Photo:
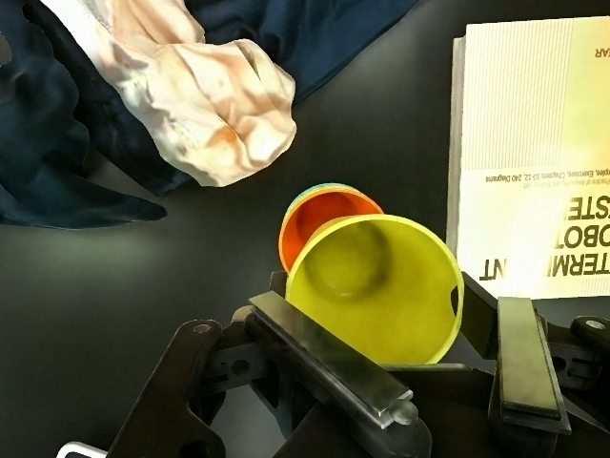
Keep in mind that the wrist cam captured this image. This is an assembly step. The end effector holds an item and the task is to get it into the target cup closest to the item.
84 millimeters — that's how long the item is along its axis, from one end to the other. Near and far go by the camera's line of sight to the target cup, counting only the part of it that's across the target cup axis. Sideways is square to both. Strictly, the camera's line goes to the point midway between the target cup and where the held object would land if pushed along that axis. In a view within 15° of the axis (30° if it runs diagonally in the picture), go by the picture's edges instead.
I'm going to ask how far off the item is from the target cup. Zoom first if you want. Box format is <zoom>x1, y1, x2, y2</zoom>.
<zoom>170, 120, 430, 380</zoom>
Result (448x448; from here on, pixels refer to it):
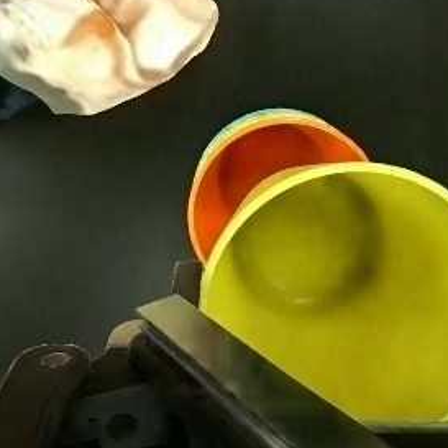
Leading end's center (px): (304, 238)
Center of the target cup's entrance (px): (286, 216)
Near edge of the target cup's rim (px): (251, 130)
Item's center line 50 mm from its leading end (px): (328, 278)
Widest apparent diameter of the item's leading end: 136 px
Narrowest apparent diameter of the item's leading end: 131 px
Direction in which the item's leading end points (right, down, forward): [-0.03, -0.15, 0.99]
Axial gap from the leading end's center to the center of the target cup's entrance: 0.77 cm
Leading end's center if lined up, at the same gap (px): (288, 222)
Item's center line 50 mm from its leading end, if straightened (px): (326, 288)
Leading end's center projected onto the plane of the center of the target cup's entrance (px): (302, 232)
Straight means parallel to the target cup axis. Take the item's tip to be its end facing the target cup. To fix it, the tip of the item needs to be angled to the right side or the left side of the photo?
It needs to be angled to the right side.
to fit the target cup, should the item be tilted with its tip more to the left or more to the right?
right
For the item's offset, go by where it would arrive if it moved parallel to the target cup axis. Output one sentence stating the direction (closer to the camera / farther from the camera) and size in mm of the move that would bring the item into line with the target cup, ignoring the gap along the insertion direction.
Move it 8.4 mm closer to the camera.
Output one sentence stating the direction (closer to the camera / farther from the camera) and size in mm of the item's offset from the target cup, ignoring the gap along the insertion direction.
The item is 8.4 mm farther from the camera.
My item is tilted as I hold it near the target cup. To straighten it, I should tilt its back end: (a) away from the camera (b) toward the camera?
a
